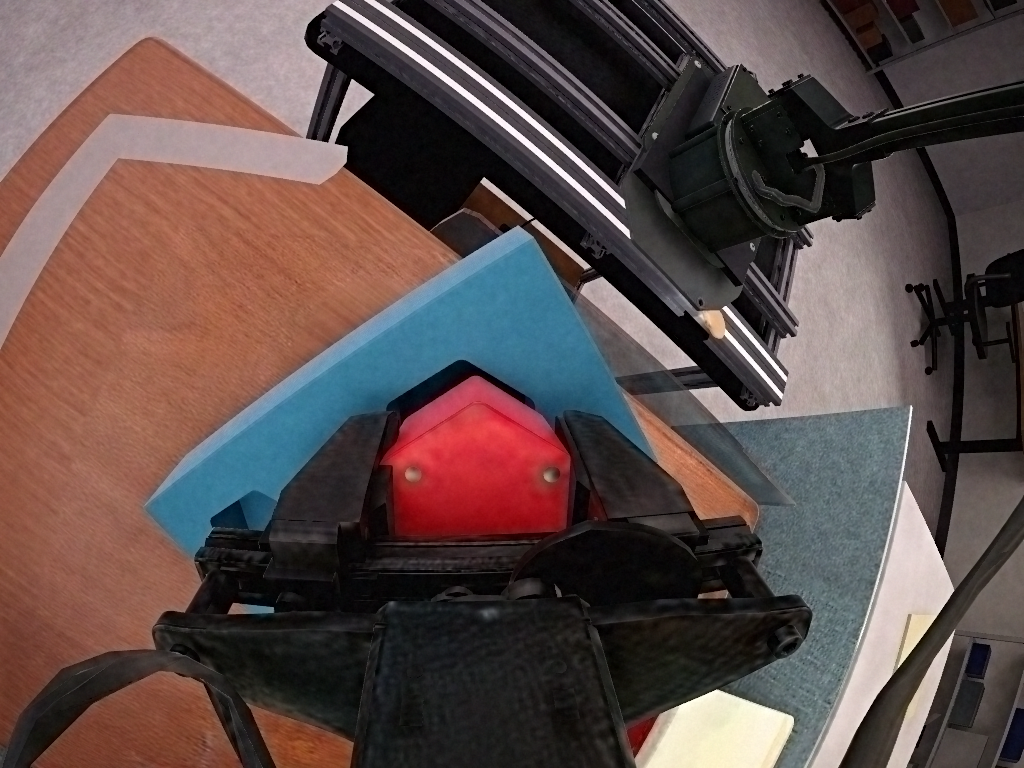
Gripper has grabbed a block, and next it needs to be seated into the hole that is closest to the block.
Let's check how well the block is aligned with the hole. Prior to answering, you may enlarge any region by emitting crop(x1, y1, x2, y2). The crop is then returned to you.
crop(270, 270, 660, 660)
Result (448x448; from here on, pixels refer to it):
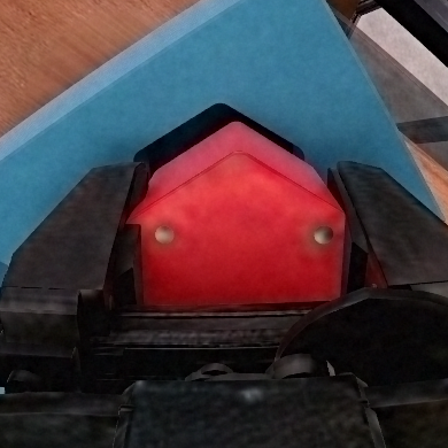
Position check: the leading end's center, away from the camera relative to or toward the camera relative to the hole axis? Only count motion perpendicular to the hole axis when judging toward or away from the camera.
away
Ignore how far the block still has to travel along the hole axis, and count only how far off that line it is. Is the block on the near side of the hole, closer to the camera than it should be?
No
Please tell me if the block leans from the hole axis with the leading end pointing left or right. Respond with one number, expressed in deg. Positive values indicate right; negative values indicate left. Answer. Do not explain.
0.4
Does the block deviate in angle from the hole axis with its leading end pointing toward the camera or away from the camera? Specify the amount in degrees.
14.2 degrees away
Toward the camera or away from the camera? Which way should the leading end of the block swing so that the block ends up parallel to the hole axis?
toward
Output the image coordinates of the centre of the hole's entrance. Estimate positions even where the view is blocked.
(222, 195)
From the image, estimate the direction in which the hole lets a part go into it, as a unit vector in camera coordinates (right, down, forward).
[-0.09, -0.38, 0.92]
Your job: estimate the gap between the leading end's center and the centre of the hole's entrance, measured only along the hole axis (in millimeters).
6.1
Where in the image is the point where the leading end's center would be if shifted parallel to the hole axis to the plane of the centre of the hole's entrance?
(237, 202)
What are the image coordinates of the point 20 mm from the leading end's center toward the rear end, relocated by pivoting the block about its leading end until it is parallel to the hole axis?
(240, 264)
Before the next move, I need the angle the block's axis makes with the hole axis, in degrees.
14.2
